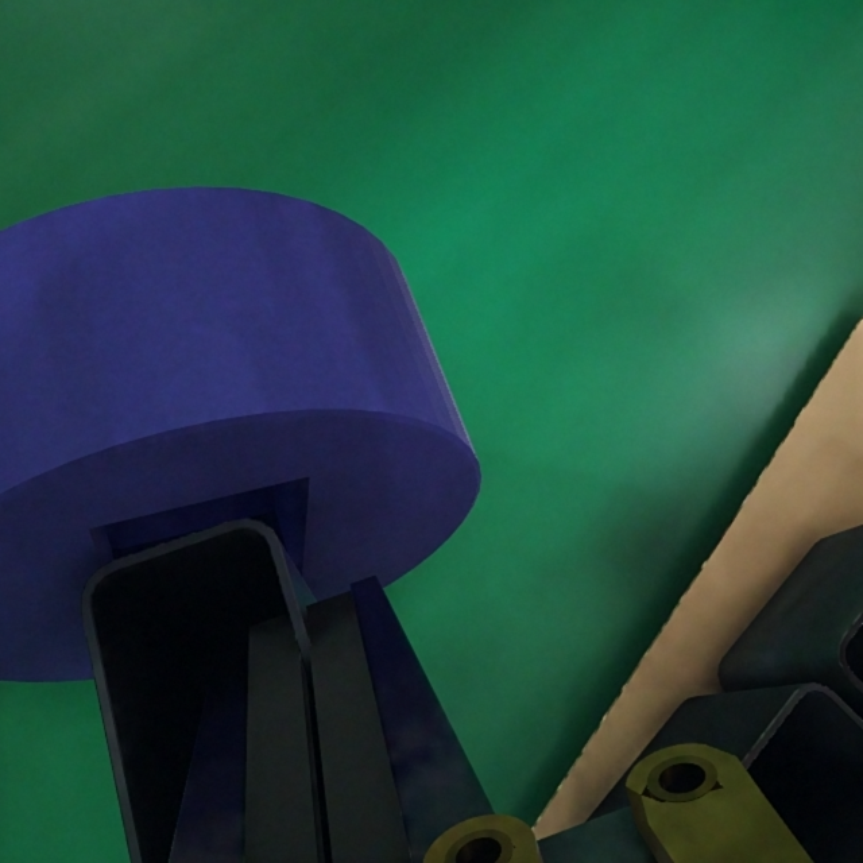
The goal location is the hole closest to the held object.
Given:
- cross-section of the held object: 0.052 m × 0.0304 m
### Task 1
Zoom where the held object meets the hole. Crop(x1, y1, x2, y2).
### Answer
crop(10, 410, 380, 780)
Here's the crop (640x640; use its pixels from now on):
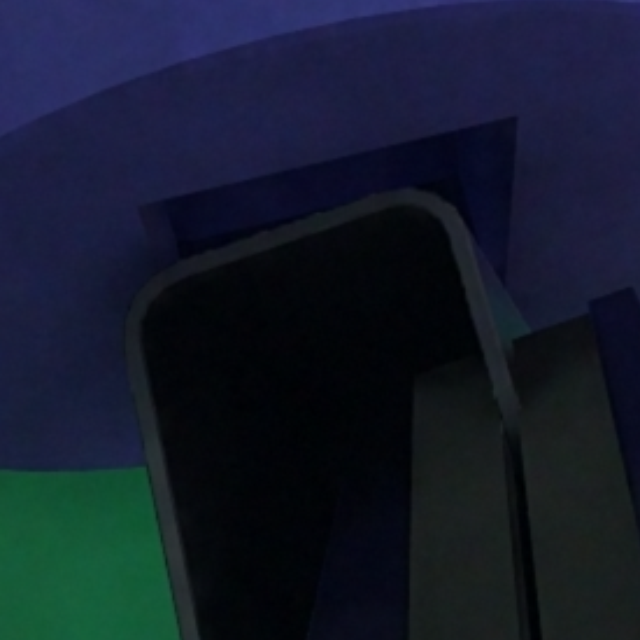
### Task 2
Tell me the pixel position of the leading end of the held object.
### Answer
[355, 307]
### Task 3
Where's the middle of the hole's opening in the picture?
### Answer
[348, 277]
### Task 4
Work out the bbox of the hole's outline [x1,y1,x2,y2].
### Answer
[136, 115, 518, 408]
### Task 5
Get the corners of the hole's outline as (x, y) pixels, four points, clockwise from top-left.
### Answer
[136, 206], [518, 115], [502, 329], [211, 408]
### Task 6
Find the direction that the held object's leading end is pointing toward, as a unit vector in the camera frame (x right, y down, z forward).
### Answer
[-0.32, -0.85, 0.41]
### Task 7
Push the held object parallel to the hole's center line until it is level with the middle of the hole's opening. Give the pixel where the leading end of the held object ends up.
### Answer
[350, 289]
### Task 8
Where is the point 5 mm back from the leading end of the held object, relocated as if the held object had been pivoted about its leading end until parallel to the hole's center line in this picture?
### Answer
[367, 354]
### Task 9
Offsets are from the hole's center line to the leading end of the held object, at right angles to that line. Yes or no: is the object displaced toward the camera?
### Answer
No
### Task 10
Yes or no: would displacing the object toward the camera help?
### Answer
Yes
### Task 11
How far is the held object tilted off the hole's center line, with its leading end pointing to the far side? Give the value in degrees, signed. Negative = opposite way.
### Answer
-1
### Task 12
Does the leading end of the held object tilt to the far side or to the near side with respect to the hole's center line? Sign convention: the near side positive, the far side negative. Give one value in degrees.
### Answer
1
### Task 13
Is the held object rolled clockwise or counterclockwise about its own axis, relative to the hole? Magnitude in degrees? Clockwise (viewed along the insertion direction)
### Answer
12 deg counterclockwise
